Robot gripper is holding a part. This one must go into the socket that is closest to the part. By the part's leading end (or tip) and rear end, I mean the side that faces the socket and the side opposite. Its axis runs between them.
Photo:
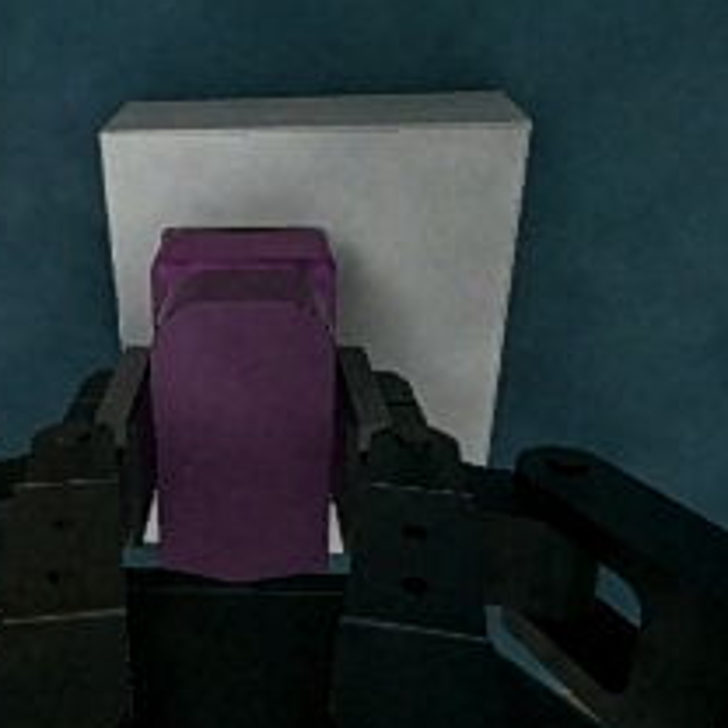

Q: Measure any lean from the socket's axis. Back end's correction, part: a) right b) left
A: b

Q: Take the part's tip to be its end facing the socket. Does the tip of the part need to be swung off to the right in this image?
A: Yes.

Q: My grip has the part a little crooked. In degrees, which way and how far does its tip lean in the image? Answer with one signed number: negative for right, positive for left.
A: 4°

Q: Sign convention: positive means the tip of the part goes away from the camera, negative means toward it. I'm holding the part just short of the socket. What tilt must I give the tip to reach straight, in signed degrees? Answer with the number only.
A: -8

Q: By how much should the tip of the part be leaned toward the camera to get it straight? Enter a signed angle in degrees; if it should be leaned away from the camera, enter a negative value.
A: 8°

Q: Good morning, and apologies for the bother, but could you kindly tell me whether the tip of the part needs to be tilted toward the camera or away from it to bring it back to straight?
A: Toward
